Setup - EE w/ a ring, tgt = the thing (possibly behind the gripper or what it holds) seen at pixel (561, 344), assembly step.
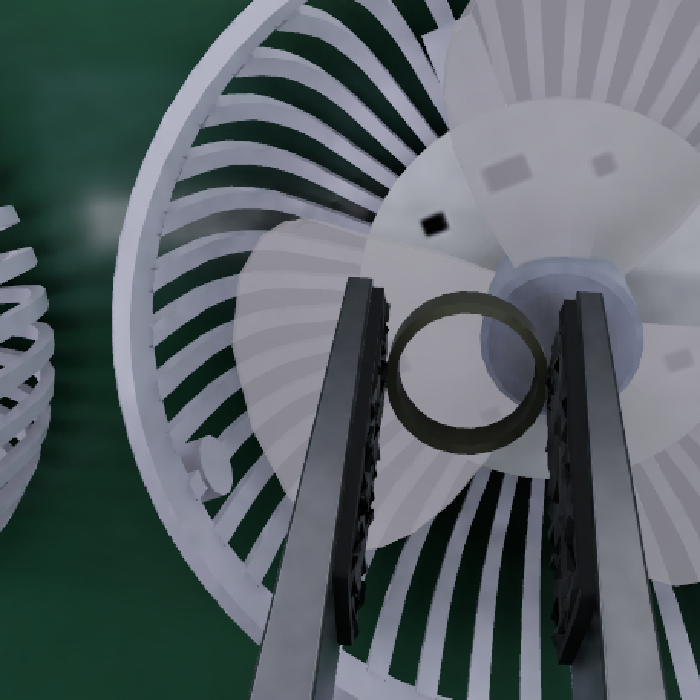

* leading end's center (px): (466, 366)
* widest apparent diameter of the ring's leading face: 157 px
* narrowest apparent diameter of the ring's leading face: 145 px
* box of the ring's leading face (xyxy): [389, 291, 545, 437]
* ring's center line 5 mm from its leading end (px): (466, 375)
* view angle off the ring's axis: 21°
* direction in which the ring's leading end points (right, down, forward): [0.07, -0.30, 0.95]
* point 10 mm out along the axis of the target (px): (563, 362)
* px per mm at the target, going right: 5.4
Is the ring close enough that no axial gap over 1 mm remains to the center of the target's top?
no
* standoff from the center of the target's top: 6.7 mm
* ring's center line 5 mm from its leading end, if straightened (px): (464, 375)
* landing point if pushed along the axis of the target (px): (468, 354)
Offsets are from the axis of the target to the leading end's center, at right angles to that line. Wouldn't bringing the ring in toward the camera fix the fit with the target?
Yes
